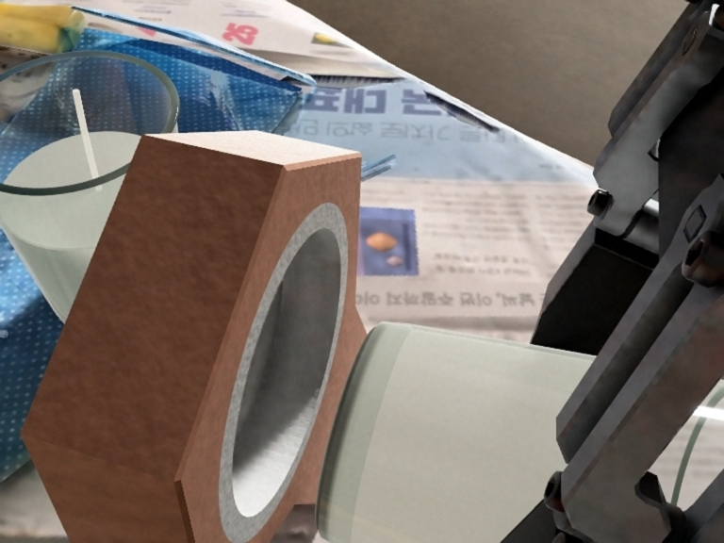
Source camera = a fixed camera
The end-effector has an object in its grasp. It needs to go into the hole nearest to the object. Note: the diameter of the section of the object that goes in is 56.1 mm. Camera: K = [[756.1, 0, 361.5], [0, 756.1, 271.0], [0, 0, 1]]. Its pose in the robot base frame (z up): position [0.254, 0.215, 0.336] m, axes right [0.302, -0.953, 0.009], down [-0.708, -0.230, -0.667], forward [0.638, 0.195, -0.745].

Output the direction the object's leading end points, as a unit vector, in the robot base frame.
[0.00, 1.00, 0.01]

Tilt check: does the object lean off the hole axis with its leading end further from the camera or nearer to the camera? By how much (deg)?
Nearer, 1 degree

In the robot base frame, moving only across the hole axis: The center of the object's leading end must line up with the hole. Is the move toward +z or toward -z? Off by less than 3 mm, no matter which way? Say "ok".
+z

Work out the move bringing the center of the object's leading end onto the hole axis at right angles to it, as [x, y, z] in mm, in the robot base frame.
[-8.1, 0.0, 30.7]

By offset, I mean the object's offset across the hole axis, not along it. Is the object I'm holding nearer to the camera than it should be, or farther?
It's farther than it should be.

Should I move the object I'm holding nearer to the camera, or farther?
I should move it nearer.

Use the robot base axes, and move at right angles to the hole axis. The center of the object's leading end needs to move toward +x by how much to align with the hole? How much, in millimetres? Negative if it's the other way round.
-8.1
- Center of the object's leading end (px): (350, 426)
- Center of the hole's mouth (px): (294, 370)
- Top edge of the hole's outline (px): (333, 233)
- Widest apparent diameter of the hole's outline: 299 px
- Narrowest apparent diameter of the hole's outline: 74 px
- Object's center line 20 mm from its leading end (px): (430, 449)
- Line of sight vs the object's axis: 81 degrees
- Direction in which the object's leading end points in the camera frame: [-0.95, -0.24, 0.19]
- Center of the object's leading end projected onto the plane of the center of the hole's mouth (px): (313, 415)
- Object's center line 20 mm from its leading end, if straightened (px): (430, 449)
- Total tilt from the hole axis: 1 degree
